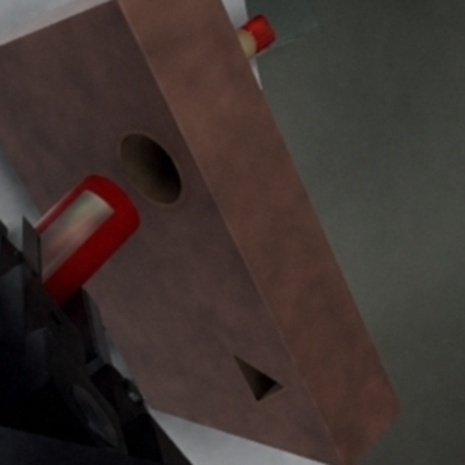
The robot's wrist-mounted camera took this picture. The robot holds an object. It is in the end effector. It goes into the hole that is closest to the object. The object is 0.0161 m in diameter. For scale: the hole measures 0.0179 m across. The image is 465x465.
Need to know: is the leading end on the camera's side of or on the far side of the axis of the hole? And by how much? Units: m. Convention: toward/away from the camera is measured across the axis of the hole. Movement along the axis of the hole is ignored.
0.0022 m to the far side

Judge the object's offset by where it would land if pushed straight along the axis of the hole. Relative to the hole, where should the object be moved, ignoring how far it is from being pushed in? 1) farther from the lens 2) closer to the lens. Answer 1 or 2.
2

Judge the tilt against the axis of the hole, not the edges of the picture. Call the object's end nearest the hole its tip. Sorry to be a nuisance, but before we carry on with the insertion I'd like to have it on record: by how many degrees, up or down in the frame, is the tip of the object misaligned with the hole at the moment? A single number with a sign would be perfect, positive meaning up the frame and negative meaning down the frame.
+6.3°

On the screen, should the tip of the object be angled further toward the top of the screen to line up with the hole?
No
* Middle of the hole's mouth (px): x=150, y=169
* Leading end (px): x=111, y=202
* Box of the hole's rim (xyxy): [120, 133, 181, 203]
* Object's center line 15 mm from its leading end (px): x=66, y=247
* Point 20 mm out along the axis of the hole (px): x=85, y=219
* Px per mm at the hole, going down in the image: 4.5
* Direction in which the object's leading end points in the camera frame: [0.66, -0.67, 0.34]
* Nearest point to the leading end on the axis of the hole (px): x=113, y=197
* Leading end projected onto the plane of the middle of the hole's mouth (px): x=147, y=174
